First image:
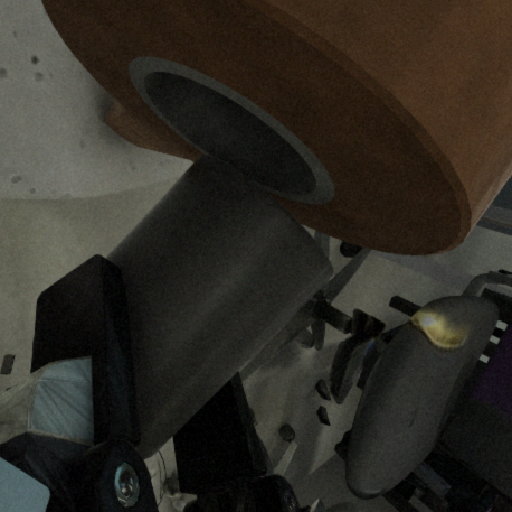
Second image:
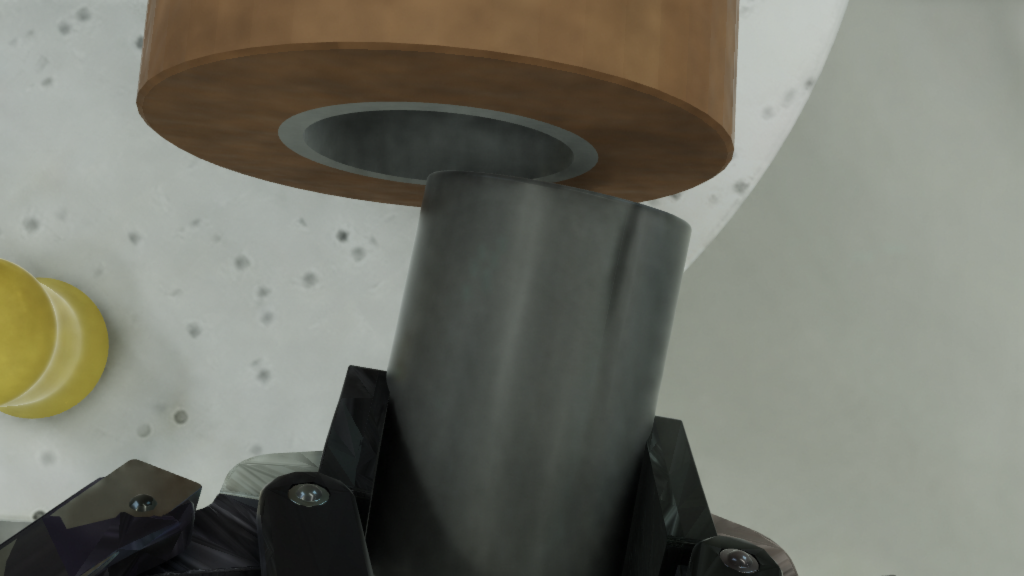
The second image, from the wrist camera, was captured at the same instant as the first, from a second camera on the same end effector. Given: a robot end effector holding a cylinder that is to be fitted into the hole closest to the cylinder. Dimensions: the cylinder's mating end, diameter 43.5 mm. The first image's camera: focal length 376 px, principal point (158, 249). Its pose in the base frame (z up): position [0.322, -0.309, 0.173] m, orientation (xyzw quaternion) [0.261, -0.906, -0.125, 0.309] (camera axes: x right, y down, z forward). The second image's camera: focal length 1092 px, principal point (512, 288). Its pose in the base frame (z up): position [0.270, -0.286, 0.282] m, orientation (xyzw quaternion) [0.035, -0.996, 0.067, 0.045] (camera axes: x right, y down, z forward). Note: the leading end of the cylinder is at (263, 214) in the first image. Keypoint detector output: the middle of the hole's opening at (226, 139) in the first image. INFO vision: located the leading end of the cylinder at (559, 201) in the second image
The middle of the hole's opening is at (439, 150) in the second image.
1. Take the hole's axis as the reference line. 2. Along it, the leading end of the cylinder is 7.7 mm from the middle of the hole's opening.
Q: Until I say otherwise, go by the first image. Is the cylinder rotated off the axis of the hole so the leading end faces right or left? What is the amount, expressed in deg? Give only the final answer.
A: Right, 10 degrees

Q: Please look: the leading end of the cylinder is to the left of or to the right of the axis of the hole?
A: Right

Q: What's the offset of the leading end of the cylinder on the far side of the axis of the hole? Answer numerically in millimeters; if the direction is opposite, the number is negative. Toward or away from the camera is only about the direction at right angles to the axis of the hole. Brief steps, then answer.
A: The first image: leading end at (263, 214), hole at (226, 139)
The second image: leading end at (559, 201), hole at (439, 150)
Let g be the gap along the axis, d the offset away from the first image's camera, and s the offset to the right in the first image
s ≈ 17.3 mm
In the first image it looks 9.8 mm out along the axis: 0.97 g + 0.26 d - 0.03 s = 9.8
In the second image it looks 20.0 mm across the axis (right is positive): 0.69 d + 0.73 s = 20.0
Solving: g = 7.8 mm, d = 10.7 mm
Answer: 10.7

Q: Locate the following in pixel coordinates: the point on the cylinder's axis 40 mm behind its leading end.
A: (155, 327)

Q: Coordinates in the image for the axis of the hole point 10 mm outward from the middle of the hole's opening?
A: (201, 177)

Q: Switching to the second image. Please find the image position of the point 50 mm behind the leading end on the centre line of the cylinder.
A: (498, 504)

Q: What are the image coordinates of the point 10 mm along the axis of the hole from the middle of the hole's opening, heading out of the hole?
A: (435, 209)

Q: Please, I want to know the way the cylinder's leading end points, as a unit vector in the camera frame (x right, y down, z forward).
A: [0.20, -0.98, 0.03]

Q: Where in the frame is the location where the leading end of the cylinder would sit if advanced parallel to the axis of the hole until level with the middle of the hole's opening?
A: (562, 154)

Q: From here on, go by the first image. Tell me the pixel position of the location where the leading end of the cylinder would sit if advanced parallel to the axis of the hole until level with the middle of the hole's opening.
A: (281, 188)

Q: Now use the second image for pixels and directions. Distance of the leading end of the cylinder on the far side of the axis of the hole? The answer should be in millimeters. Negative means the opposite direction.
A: -2.8

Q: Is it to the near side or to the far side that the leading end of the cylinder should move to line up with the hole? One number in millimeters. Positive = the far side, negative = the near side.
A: 2.8
